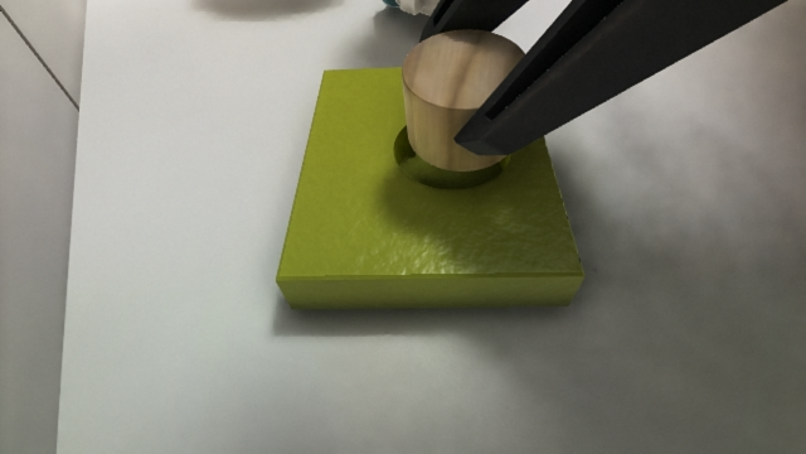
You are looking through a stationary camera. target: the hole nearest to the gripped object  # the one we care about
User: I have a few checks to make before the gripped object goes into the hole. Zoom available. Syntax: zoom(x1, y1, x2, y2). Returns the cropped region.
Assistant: zoom(350, 20, 580, 250)
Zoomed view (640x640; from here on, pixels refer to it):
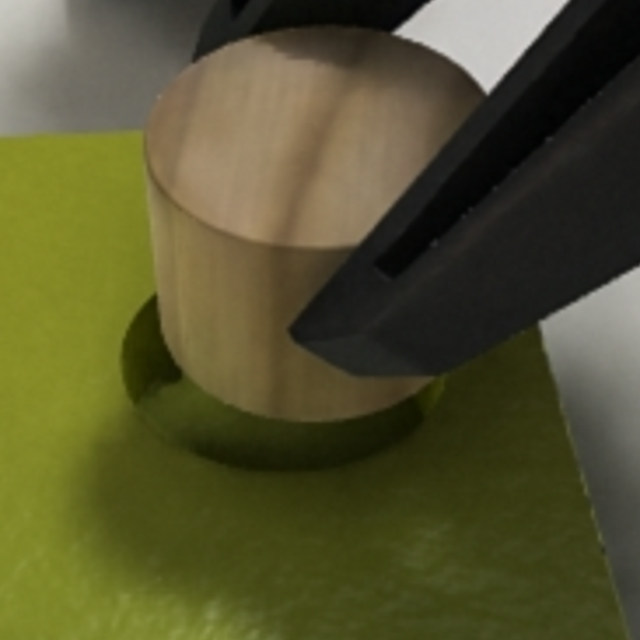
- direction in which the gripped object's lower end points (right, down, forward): [0.08, 0.55, 0.83]
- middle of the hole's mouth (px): (281, 353)
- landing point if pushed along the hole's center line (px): (305, 375)
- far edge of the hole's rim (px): (289, 252)
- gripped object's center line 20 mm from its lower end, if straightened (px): (323, 131)
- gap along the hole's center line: 9.2 mm
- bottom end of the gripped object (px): (310, 308)
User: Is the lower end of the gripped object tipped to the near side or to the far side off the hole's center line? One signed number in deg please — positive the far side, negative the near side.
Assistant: +5
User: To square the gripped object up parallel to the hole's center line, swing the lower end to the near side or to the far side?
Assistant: near side
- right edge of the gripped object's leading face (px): (465, 311)
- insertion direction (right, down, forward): [0.05, 0.61, 0.79]
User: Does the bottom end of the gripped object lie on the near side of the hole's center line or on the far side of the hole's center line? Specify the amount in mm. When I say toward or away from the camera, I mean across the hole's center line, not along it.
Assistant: near side, 3.4 mm
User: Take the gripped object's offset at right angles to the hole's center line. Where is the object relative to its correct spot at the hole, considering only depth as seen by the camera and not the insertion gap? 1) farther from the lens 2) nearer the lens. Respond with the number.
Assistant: 2
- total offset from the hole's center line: 4.4 mm
